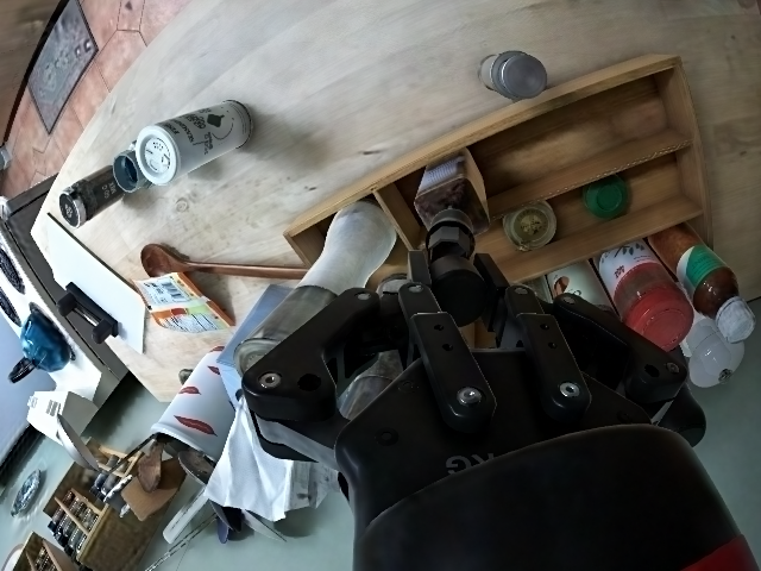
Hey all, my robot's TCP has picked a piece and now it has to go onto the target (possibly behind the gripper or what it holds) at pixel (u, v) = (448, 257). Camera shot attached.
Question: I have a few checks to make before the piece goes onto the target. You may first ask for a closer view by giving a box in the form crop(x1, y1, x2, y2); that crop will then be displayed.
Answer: crop(390, 230, 510, 350)
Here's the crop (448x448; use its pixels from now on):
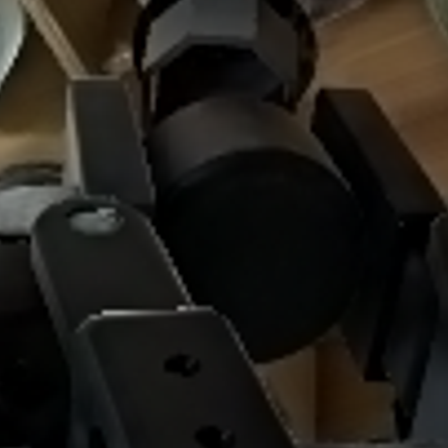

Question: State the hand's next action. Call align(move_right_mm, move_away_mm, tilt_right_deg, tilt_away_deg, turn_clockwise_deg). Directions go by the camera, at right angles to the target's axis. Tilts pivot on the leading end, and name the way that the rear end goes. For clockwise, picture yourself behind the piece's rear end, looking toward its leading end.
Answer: align(-2.2, -3.5, -12, 11, 0)
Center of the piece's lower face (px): [226, 198]
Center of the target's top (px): [218, 105]
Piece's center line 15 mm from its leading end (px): [249, 253]
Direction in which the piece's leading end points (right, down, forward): [0.00, -0.42, 0.91]
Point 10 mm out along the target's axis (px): [214, 145]
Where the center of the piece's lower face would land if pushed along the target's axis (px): [232, 129]
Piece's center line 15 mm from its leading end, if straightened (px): [220, 272]
